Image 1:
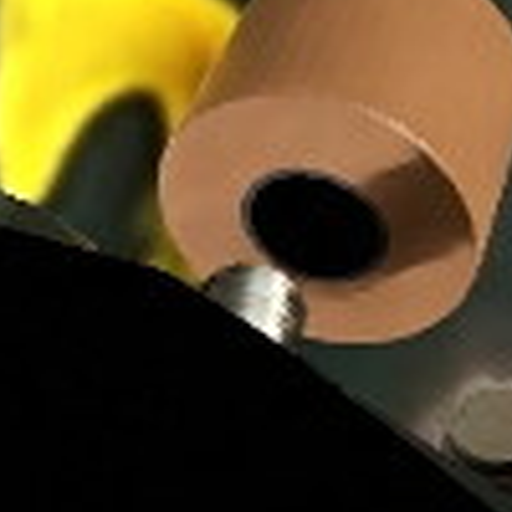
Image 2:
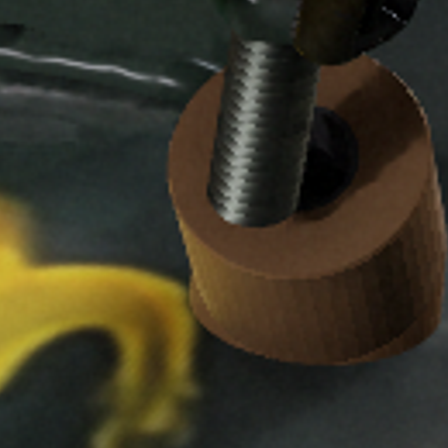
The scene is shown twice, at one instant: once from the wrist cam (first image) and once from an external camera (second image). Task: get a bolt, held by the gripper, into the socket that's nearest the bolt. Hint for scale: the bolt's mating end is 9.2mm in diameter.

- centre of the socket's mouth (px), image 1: [314, 227]
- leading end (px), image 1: [250, 308]
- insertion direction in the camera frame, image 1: [0.33, -0.52, 0.79]
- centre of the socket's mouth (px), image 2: [298, 157]
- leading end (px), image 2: [251, 199]
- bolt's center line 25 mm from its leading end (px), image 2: [280, 22]
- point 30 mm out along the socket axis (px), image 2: [266, 16]
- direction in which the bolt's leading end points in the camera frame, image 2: [-0.06, 0.65, 0.76]
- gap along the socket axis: 4 mm
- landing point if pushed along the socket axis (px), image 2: [256, 217]
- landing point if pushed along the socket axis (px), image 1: [265, 274]
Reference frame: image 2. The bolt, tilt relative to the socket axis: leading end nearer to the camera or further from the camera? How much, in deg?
nearer, 14°
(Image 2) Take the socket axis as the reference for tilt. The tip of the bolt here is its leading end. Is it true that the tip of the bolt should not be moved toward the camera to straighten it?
Yes
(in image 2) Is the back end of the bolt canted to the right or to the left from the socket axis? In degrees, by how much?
right, 16°
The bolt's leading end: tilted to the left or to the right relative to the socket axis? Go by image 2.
left
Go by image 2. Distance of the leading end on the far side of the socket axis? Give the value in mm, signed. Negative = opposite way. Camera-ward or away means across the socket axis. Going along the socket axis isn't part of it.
-6
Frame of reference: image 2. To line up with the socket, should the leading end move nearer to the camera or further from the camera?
further
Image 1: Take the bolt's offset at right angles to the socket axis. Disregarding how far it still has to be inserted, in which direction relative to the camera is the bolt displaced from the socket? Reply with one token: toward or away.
away
